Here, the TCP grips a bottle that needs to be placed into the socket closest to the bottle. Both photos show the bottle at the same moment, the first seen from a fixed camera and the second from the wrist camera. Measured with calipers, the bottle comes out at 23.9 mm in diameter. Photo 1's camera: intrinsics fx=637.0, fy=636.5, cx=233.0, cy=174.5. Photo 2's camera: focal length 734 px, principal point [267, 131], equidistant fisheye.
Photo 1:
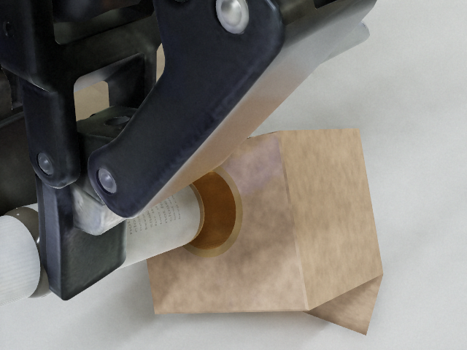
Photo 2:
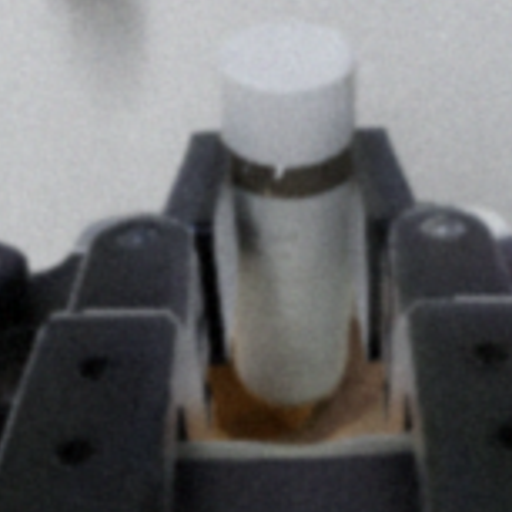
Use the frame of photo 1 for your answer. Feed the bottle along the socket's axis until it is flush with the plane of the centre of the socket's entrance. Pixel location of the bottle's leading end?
[182, 207]

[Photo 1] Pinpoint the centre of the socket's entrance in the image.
[202, 209]

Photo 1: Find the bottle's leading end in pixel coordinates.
[178, 208]

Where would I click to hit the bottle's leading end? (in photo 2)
[290, 366]

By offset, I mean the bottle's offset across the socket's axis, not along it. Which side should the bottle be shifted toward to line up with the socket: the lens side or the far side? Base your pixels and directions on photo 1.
the lens side

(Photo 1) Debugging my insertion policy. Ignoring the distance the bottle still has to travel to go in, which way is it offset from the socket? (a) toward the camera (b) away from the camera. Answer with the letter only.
b

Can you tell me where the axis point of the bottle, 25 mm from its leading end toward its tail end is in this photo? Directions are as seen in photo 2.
[290, 291]

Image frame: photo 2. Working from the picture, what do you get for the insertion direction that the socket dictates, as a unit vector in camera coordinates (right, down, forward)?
[-0.01, 0.77, 0.64]

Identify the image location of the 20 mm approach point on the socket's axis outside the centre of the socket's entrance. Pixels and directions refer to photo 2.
[255, 334]

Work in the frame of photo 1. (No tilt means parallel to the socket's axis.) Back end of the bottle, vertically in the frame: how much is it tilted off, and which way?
4°, down

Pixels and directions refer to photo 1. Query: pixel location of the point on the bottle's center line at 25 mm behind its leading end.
[124, 224]

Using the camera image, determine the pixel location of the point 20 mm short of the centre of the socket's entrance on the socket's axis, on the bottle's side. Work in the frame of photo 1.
[161, 216]

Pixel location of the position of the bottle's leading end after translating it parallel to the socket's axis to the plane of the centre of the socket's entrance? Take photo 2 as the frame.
[290, 371]

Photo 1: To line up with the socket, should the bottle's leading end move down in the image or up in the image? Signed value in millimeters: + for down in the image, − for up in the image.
+1.6

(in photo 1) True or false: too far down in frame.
False

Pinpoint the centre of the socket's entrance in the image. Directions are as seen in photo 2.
[256, 385]

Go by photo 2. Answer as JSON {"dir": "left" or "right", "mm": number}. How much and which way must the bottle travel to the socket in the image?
{"dir": "left", "mm": 7.4}

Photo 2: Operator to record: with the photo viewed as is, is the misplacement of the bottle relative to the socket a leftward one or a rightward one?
Rightward

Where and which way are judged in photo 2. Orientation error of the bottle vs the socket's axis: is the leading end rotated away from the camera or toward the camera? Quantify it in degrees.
Toward, 4°

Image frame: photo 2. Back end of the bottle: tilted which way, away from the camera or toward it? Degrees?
Away from the camera, 4°
